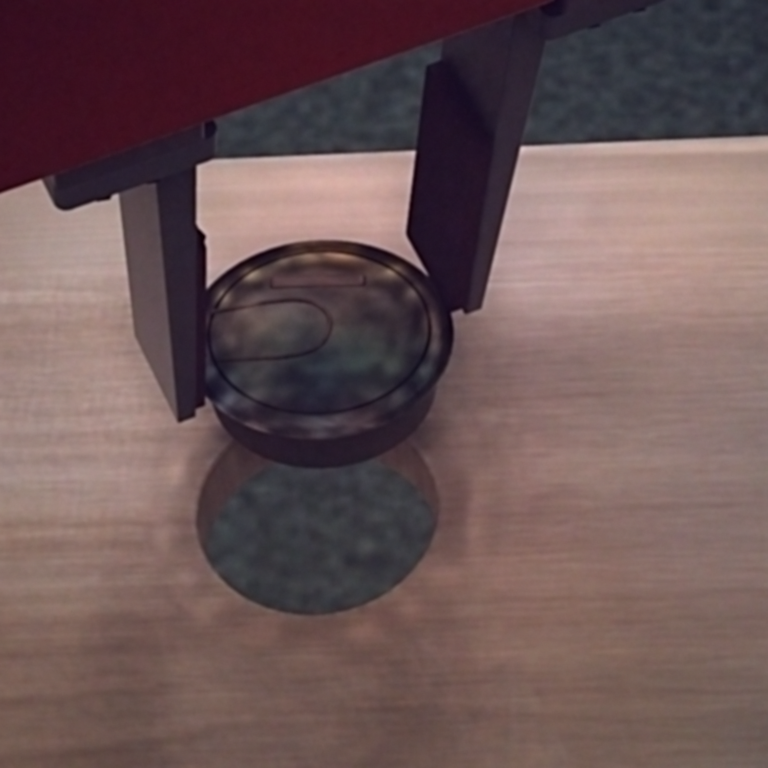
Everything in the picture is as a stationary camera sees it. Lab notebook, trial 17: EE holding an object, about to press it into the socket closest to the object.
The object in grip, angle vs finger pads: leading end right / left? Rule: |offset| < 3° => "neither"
neither
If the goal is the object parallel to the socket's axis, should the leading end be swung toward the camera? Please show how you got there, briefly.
If it were straight, the object would be seen about 35° from end-on
It's seen about 42° from end-on
Its top leans 42 - 35 = 7° away from the camera, so its leading end points toward the camera
=> no
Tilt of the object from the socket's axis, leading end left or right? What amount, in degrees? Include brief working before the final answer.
Leading end at (323, 382)
10 mm back along its center line: (320, 346)
If it were straight, that would be at (319, 352)
The difference has a component of 2.3 px right
At about 5.45 px/mm, that's 2.3 / 5.45 = 0.4 mm
Its top leans asin(0.4 / 10) = 2° that way, so its leading end points left
=> 2° left
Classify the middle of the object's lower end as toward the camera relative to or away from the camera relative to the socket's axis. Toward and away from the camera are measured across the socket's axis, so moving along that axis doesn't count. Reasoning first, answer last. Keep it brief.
Leading end at (323, 382), socket at (316, 508)
Gap along the axis ≈ 10.4 mm
Pushed straight in, it lands at (328, 413)
Its miss has a component of 92.1 px away from the camera
Scale that way ≈ 4.47 px/mm
Offset = 92.1 / 4.47 = 20.6 mm
=> away
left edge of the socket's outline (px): (196, 526)
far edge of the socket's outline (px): (302, 409)
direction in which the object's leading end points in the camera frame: [0.04, 0.67, 0.74]
